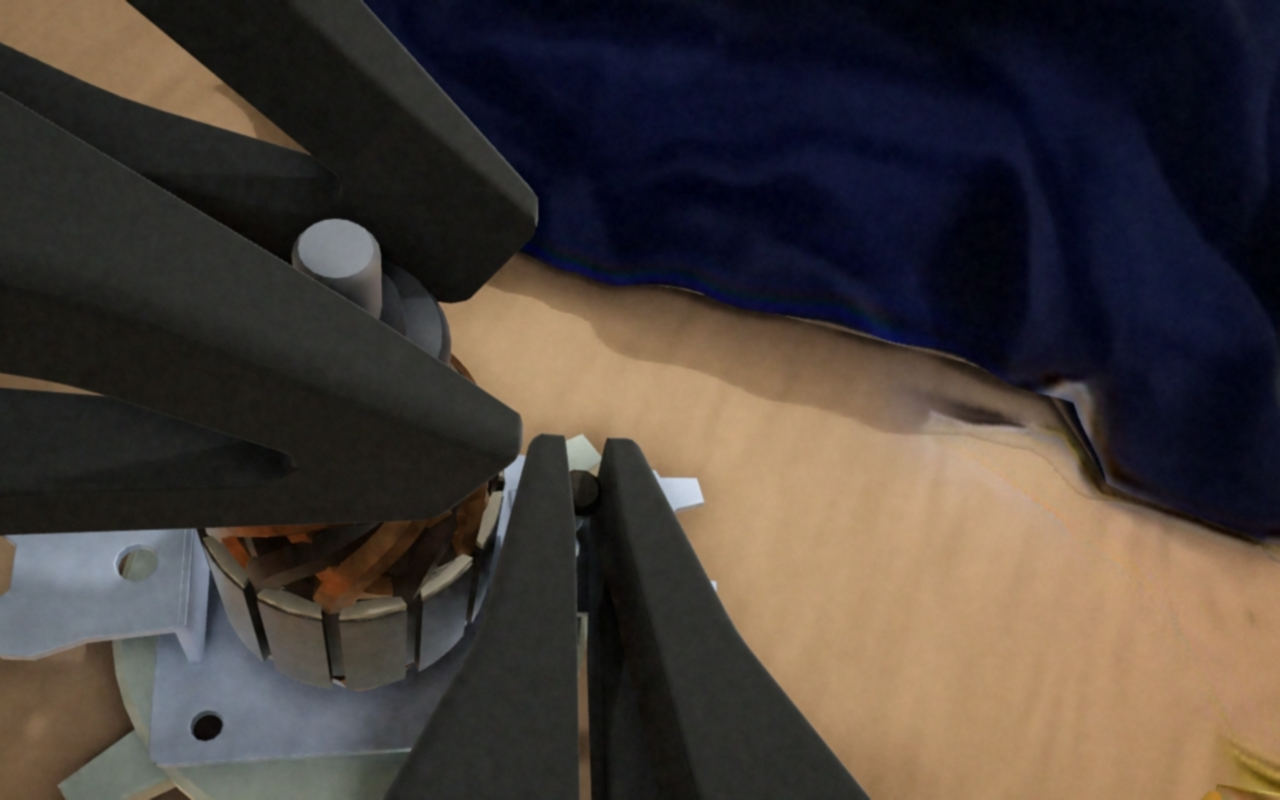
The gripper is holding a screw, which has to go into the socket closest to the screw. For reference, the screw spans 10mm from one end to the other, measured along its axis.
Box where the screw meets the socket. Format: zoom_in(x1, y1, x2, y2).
zoom_in(510, 450, 640, 580)
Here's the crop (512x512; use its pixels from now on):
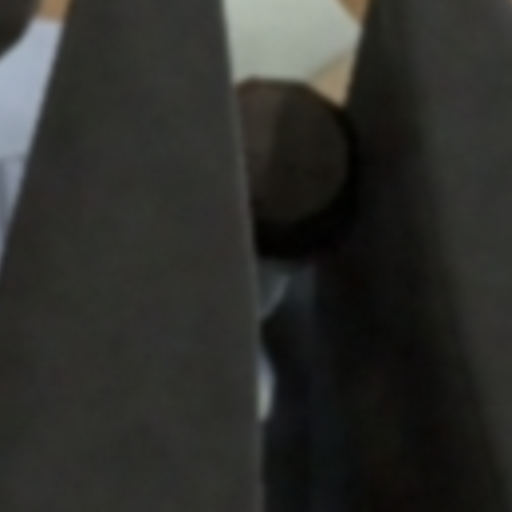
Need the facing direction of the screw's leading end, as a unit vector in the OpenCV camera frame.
[-0.17, 0.46, 0.87]
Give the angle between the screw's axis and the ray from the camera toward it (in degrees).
23
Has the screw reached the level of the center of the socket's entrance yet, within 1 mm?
Yes
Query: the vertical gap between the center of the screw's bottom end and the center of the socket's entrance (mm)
0.5
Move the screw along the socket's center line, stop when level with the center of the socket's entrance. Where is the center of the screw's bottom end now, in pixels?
[230, 296]
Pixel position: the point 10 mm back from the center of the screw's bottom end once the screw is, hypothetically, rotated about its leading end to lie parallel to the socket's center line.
[277, 139]
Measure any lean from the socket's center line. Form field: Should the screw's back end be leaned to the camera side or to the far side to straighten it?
The back end should be leaned 2° to the far side.
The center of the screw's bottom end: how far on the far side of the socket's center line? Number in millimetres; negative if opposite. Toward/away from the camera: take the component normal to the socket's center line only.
2.8
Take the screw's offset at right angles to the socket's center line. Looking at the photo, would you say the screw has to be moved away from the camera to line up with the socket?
No
